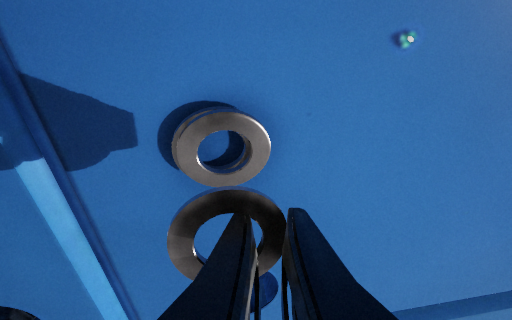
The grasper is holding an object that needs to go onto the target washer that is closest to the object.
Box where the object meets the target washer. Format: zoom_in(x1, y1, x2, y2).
zoom_in(110, 60, 350, 300)
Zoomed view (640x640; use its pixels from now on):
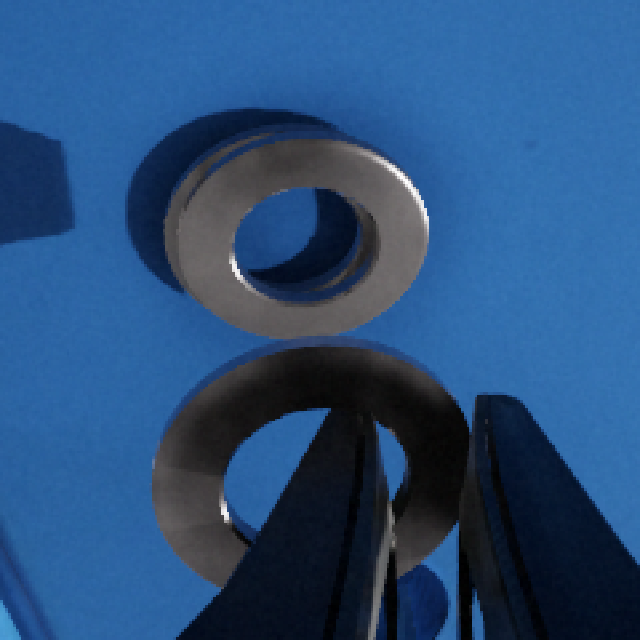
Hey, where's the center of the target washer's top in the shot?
x=305, y=249
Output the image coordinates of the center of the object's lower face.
x=314, y=469
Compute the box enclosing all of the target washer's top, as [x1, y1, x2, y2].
[178, 141, 429, 343]
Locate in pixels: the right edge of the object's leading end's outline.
x=469, y=444
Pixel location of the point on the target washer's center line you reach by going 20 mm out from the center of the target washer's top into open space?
x=321, y=364
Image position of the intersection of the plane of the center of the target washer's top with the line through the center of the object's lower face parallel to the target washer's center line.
x=289, y=252
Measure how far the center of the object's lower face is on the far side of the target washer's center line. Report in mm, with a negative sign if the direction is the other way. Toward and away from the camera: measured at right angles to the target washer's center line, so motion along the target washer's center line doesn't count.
0.2
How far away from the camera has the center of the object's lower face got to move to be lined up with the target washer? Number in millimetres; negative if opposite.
-0.2
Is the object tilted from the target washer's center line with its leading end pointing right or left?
Left
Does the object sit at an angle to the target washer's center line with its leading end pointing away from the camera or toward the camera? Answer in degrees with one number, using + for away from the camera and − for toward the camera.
10
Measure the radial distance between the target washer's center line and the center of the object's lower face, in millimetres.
2.0 mm
